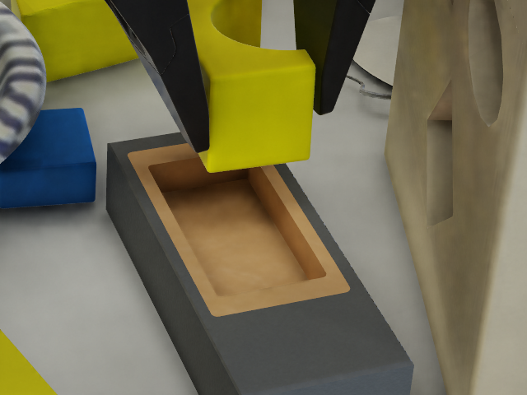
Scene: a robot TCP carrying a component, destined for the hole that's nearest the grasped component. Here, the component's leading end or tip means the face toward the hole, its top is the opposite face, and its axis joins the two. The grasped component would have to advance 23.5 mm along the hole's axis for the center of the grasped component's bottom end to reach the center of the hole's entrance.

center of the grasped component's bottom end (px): x=230, y=113
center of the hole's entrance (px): x=234, y=219
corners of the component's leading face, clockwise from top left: x=154, y=70, x=250, y=58, x=311, y=161, x=207, y=174
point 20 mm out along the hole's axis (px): x=238, y=162
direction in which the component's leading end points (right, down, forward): [-0.03, 0.84, 0.54]
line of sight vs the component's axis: 60°
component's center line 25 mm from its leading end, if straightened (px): x=235, y=39
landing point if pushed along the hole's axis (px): x=225, y=179
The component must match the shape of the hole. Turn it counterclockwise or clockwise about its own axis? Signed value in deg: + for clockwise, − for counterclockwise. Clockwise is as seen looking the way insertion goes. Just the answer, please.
-4
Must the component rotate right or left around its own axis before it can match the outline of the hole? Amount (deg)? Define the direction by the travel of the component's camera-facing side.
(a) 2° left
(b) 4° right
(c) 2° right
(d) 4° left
b
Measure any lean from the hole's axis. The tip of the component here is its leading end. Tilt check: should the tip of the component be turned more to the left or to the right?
left
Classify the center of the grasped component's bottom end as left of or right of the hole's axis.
left
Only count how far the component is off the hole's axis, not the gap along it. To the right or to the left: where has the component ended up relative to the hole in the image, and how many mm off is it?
To the left, 3.4 mm
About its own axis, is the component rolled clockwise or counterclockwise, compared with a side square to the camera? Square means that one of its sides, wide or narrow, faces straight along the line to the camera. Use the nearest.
counterclockwise
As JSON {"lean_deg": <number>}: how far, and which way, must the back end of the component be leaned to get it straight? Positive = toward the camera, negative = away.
{"lean_deg": 4}
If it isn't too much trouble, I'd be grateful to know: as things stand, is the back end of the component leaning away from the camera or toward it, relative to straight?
Away
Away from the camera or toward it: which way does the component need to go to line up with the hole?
toward
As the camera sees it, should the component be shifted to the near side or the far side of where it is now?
the near side
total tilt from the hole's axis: 4°
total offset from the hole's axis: 19.0 mm
